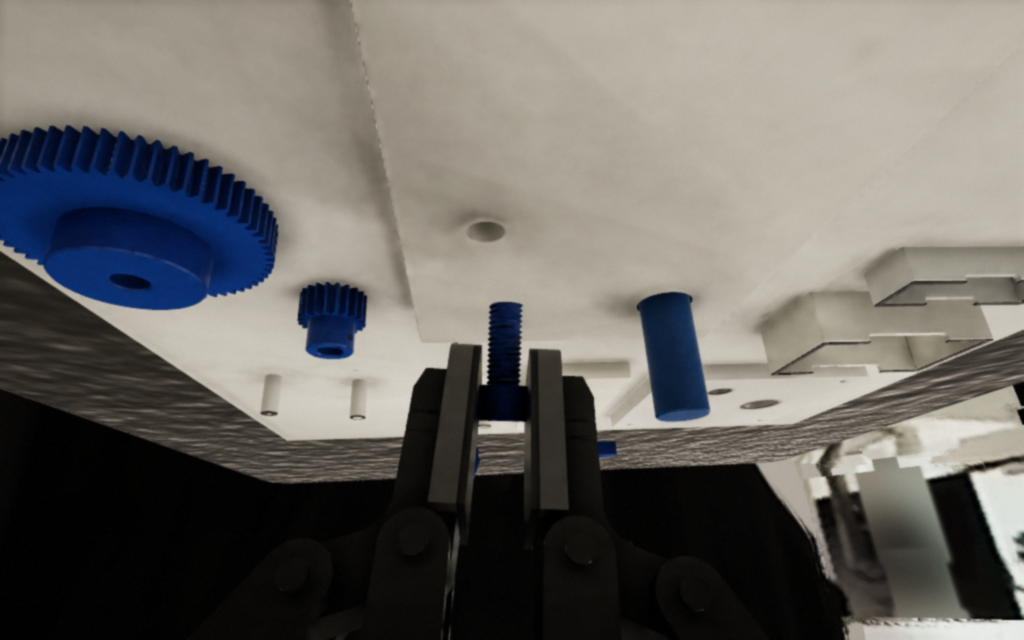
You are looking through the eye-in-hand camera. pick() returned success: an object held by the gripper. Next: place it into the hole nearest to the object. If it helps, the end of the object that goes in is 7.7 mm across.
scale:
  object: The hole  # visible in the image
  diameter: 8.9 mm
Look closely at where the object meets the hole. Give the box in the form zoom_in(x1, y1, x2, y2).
zoom_in(380, 220, 660, 500)
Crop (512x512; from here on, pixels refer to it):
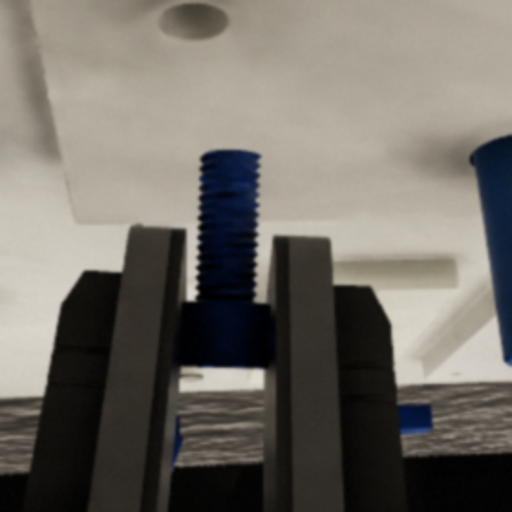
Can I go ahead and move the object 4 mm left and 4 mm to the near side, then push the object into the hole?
Not yet. Swing the object's tail end 4.3° right and 12.9° to the near side, pivoting on its leading end. Then make that move, and push it straight in.
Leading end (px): [230, 155]
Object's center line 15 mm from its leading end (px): [226, 273]
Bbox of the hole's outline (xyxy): [158, 4, 227, 41]
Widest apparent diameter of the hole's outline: 70 px
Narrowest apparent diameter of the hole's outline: 37 px
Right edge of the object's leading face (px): [261, 156]
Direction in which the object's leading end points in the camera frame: [0.03, -0.98, 0.17]
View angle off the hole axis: 58.4°
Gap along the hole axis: 17 mm
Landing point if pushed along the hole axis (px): [224, 38]
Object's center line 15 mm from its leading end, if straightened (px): [235, 268]
